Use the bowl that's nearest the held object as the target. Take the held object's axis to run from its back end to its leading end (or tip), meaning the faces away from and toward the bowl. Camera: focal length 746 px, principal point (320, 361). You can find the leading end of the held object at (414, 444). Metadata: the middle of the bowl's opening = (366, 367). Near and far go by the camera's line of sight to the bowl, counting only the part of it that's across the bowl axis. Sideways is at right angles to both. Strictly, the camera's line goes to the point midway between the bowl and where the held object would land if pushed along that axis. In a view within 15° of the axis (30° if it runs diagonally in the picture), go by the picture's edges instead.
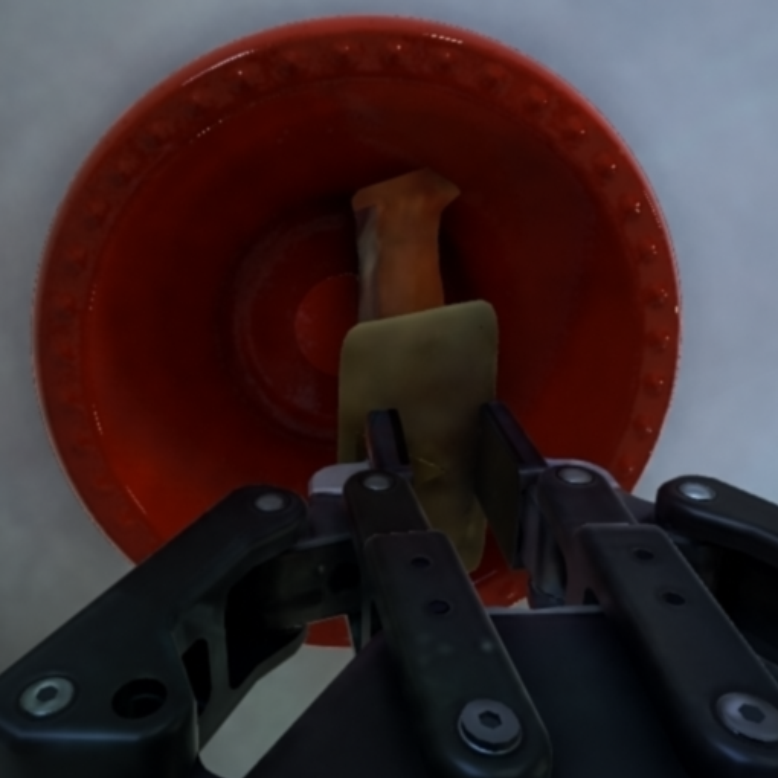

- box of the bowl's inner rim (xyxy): [88, 83, 631, 606]
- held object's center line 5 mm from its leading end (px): (418, 453)
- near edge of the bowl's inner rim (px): (239, 107)
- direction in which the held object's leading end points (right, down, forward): [-0.07, -0.31, 0.95]
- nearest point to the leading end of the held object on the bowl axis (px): (368, 371)
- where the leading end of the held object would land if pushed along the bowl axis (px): (411, 438)

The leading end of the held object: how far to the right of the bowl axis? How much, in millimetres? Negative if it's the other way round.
2.2

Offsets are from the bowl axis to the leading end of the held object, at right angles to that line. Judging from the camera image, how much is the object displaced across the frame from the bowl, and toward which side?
2.2 mm toward the right

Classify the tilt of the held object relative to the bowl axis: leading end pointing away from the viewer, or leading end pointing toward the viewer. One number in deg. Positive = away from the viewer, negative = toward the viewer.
-3.4

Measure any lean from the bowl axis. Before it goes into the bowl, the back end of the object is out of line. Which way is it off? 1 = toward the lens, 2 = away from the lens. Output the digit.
2

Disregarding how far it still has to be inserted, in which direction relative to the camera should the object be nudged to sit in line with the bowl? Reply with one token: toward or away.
toward
